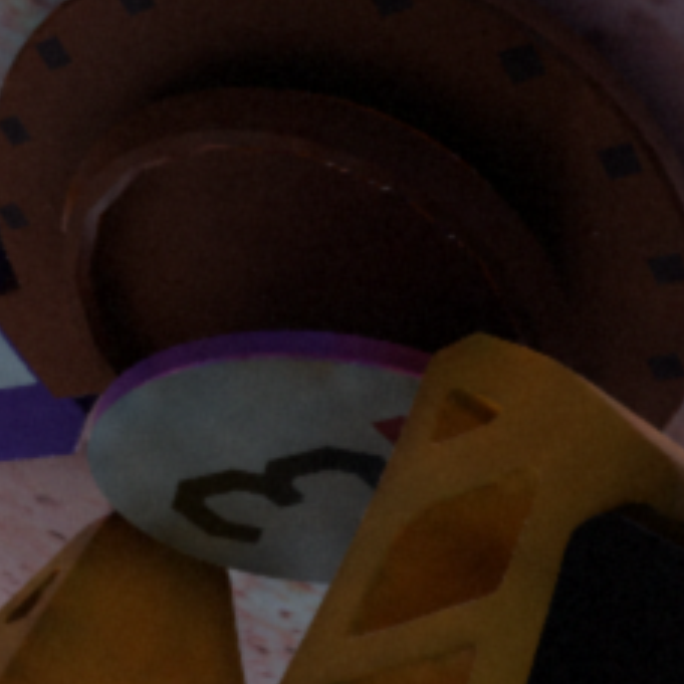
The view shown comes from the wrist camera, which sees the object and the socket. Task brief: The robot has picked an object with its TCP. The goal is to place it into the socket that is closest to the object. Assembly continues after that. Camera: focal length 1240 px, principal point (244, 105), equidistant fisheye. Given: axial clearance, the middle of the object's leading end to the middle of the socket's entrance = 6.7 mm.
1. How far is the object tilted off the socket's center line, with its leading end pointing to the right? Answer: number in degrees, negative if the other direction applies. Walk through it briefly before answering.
Leading end at (315, 458)
10 mm back along its center line: (305, 558)
If it were straight, that would be at (276, 544)
The difference has a component of 32.2 px to the right
At about 11.8 px/mm, that's 32.2 / 11.8 = 2.7 mm
Its tail end leans asin(2.7 / 10) = 16° that way, so its leading end points to the left
=> -16
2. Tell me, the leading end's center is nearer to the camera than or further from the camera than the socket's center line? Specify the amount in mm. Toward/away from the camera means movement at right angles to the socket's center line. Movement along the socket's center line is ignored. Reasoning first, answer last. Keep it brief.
Leading end at (315, 458), socket at (290, 344)
Gap along the axis ≈ 6.7 mm
Pushed straight in, it lands at (339, 406)
Its miss has a component of 35.6 px further from the camera
Scale that way ≈ 7.08 px/mm
Offset = 35.6 / 7.08 = 5.0 mm
=> further, 5.0 mm
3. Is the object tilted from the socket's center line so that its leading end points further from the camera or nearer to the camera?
nearer
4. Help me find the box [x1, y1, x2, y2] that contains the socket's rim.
[79, 152, 520, 498]
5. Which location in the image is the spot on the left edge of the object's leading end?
(95, 410)
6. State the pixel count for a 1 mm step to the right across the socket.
11.1
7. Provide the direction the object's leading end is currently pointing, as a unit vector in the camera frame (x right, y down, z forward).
[0.12, -0.68, 0.72]
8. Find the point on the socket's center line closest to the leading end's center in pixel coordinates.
(264, 396)
